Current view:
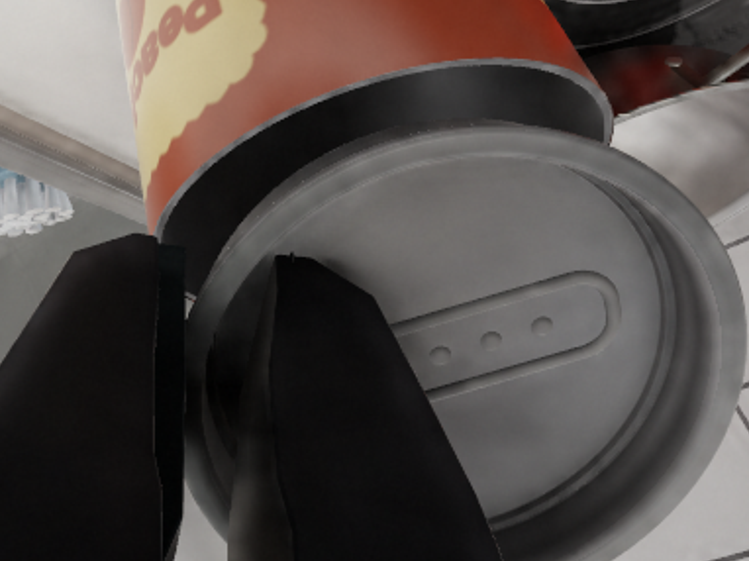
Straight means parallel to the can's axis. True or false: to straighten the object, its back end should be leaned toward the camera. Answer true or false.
false
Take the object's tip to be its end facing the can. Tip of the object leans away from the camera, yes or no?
Yes
